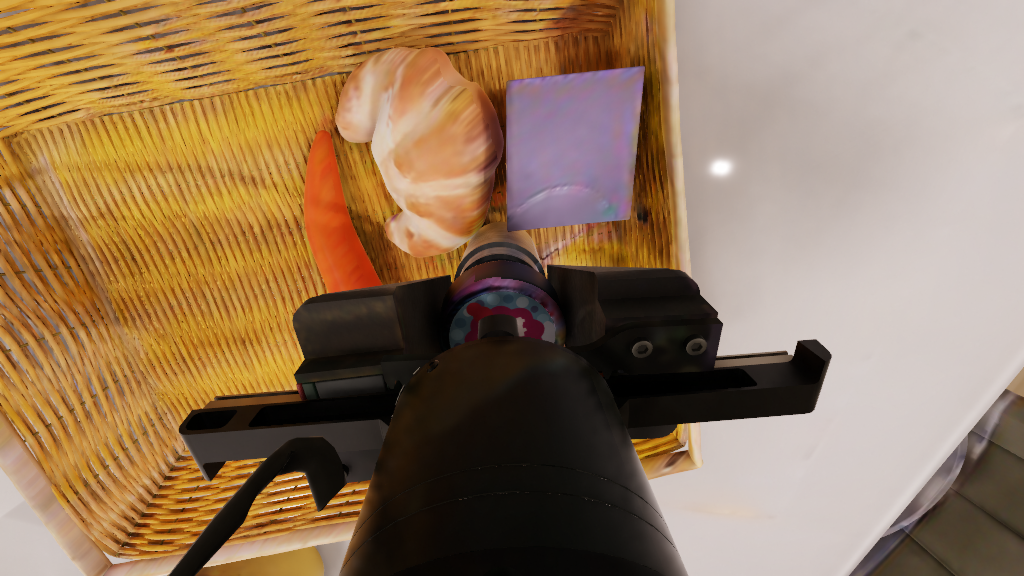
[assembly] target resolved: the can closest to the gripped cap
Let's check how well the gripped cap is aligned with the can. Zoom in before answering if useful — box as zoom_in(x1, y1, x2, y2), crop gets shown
zoom_in(410, 230, 600, 420)
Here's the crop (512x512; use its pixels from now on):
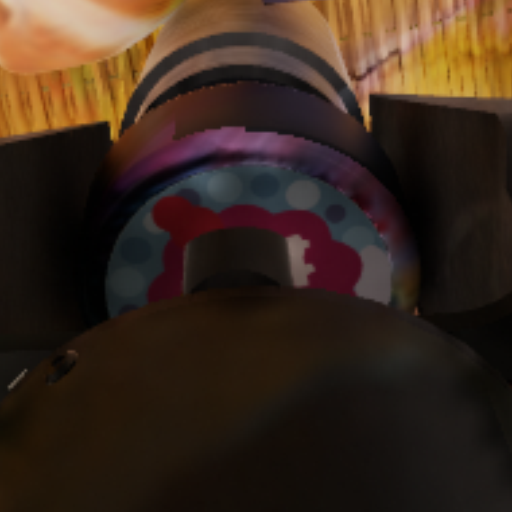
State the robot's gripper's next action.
Tilt the gripped cap's back end 2° left and 8° towards the camera, pivoting on its leading end. Move the gripped cap 0.8 mm left and 3.1 mm towards the camera. Then guide it straight on.
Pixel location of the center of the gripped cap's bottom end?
(246, 229)
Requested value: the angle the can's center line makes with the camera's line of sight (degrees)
20°
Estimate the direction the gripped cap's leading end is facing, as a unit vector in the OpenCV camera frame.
[-0.05, -0.45, 0.89]
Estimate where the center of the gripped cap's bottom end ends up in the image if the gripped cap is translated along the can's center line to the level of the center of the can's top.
(246, 200)
